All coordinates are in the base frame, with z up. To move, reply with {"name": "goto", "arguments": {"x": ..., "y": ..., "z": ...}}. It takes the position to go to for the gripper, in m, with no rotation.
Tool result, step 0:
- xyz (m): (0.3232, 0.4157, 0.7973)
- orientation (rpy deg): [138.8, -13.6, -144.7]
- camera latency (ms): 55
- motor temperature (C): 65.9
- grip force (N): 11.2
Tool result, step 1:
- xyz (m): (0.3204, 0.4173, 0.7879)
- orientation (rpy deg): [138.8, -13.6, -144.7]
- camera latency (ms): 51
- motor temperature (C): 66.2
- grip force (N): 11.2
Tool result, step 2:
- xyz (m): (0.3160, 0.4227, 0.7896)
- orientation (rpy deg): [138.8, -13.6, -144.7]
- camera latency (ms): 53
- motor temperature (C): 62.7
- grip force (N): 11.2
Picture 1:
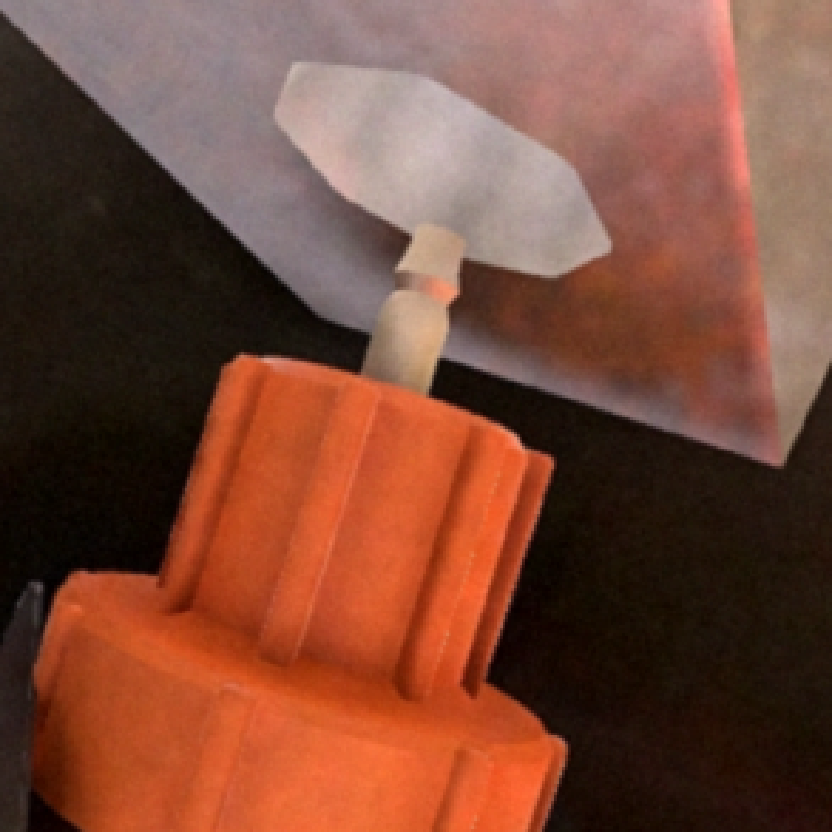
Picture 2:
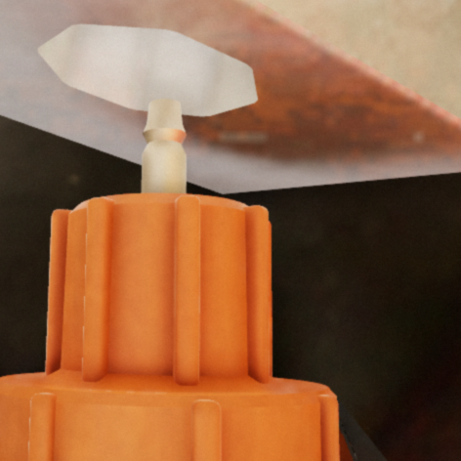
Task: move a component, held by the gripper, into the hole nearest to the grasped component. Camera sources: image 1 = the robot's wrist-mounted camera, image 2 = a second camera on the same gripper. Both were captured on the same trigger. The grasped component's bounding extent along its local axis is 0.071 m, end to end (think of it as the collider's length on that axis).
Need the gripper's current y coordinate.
0.4227 m
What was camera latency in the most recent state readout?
53 ms
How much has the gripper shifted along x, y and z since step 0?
(-0.0072, 0.0070, -0.0077)
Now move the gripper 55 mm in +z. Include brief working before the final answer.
Now at (0.3160, 0.4227, 0.7896)
Move by (0.0000, 0.0000, 0.0550)
x: 0.3160 + 0.0000 = 0.3160
y: 0.4227 + 0.0000 = 0.4227
z: 0.7896 + 0.0550 = 0.8446
Final answer: {"name": "goto", "arguments": {"x": 0.3160, "y": 0.4227, "z": 0.8446}}
